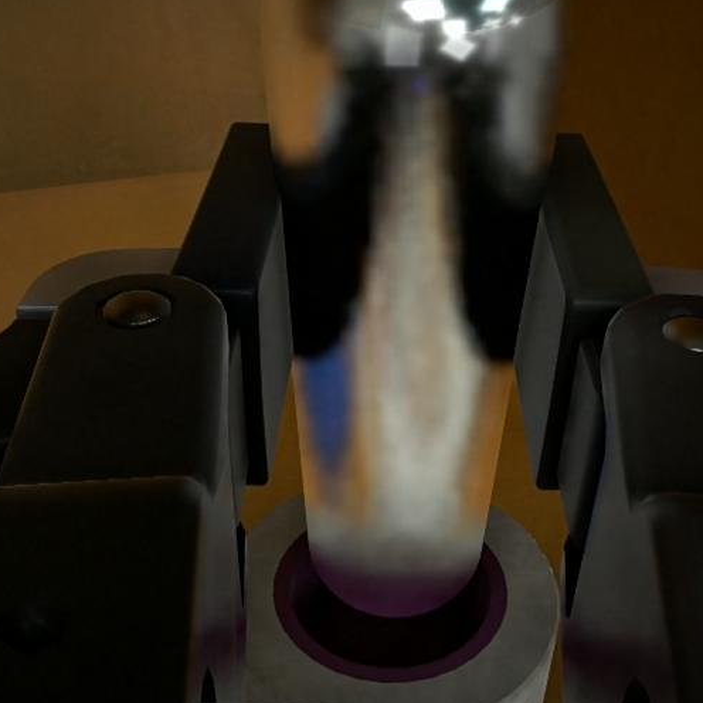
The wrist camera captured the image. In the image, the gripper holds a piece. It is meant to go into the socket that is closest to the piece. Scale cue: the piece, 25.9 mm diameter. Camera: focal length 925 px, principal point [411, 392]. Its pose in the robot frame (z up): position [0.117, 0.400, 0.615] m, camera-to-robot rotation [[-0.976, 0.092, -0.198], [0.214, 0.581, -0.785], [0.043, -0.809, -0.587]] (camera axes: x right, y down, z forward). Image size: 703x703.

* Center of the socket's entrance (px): [390, 584]
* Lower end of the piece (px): [395, 543]
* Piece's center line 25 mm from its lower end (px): [399, 444]
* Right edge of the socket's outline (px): [491, 589]
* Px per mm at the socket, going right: 6.6
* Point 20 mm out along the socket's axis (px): [395, 485]
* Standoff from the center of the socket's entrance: 4.2 mm
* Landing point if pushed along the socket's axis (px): [394, 562]

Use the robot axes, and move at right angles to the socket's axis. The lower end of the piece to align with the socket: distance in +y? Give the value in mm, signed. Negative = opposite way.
4.4

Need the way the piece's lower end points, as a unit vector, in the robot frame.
[-0.06, -0.23, -0.97]

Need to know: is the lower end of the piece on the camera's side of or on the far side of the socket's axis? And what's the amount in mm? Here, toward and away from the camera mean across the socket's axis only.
4.6 mm to the far side

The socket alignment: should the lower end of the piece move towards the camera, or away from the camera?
Towards

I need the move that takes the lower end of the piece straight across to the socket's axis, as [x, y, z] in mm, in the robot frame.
[1.4, 4.4, 0.0]

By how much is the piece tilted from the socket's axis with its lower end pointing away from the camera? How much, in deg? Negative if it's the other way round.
14

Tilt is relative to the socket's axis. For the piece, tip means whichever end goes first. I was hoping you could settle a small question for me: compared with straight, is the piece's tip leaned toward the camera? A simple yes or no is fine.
No

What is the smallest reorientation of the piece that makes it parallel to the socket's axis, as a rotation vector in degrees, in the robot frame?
[13, -3, 0]
